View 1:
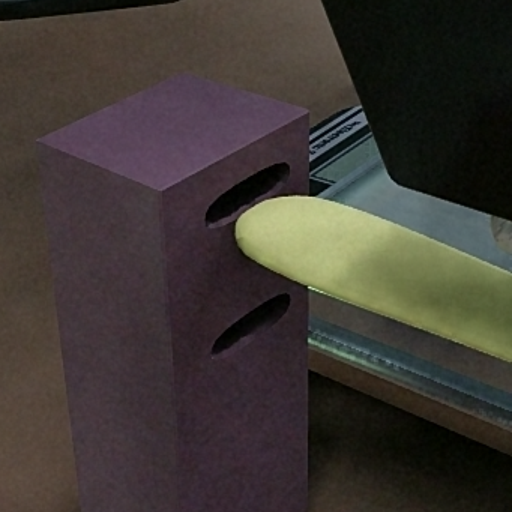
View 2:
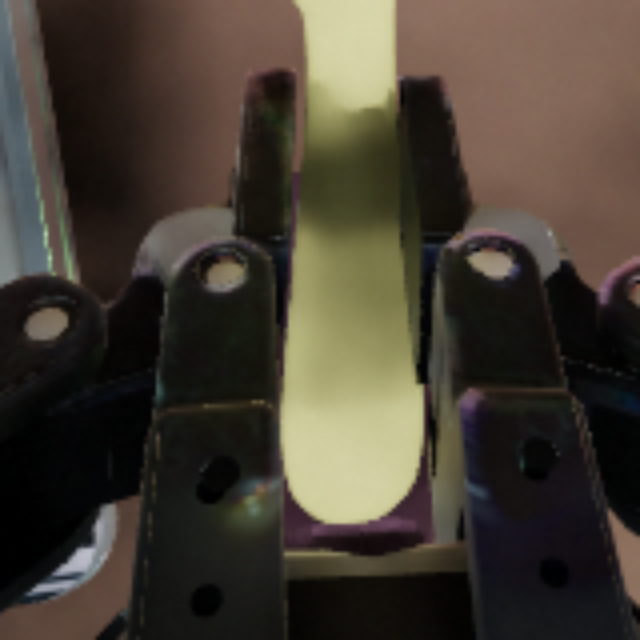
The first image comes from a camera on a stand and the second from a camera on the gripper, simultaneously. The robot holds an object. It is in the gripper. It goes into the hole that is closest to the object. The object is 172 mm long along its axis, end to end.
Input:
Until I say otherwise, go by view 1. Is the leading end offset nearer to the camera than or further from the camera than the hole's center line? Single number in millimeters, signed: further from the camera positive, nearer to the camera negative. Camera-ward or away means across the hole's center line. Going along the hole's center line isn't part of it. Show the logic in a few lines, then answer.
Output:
View 1: leading end at (248, 212), hole at (248, 194)
View 2: leading end at (352, 518), hole at (352, 541)
Let g be the gap along the axis, d the offset away from view 1's camera, and s the offset downward in view 1
s ≈ 3.1 mm
In view 1 it looks 1.3 mm out along the axis: 0.82 g + 0.58 d - 0.01 s = 1.3
In view 2 it looks 0.0 mm across the axis (right is positive): -0.83 d + 0.55 s = 0.0
Solving: g = 0.2 mm, d = 2.1 mm
Answer: 2.1
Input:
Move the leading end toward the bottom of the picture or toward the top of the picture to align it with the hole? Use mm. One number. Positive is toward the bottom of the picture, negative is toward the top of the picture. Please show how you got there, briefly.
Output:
Leading end at (248, 212), hole at (248, 194)
Gap along the axis ≈ 0.1 mm
Pushed straight in, it lands at (248, 212)
Its miss has a component of 16.7 px toward the bottom of the picture
Scale that way ≈ 5.36 px/mm
Offset = 16.7 / 5.36 = 3.1 mm
Answer: -3.1
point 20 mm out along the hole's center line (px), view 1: (338, 228)
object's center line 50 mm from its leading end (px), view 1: (497, 313)
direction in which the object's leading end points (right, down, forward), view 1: [-0.64, -0.30, 0.71]
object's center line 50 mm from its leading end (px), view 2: (354, 258)
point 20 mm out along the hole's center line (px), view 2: (353, 439)
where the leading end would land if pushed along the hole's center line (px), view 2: (352, 519)
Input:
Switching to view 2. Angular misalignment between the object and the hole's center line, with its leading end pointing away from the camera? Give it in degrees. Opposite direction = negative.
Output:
0
